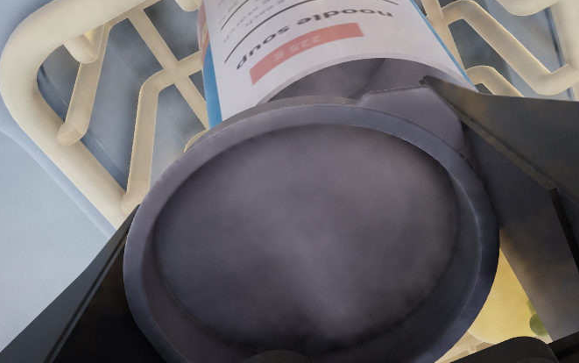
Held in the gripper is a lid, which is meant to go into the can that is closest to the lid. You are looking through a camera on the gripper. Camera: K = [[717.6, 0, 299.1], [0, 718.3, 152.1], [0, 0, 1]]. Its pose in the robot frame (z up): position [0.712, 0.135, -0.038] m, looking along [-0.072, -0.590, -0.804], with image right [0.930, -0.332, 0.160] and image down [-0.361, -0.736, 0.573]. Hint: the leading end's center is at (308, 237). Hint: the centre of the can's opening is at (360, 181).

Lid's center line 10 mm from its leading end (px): (314, 270)
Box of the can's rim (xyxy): [223, 57, 493, 279]
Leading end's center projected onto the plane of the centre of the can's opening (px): (293, 177)
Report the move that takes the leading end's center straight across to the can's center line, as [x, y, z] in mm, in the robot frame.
[13.1, -7.7, 0.0]
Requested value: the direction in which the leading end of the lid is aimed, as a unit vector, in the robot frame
[0.02, -0.12, -0.99]
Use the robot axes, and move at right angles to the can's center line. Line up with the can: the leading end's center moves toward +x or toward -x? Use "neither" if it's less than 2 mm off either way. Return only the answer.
+x
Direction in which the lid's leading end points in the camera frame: [-0.10, -0.48, 0.87]
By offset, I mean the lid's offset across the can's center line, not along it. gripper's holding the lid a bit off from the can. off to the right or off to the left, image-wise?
to the left
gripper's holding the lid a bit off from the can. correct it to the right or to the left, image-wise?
to the right
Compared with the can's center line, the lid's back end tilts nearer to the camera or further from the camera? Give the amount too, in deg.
Nearer, 7.0°
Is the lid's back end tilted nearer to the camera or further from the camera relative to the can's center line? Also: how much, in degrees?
Nearer, 7.0°
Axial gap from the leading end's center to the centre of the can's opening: 19 mm
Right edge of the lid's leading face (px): (458, 192)
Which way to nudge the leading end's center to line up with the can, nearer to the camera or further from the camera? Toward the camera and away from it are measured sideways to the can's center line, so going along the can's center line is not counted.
Further
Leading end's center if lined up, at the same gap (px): (383, 239)
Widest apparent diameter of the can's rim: 279 px
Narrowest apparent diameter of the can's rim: 213 px
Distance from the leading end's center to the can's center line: 15 mm
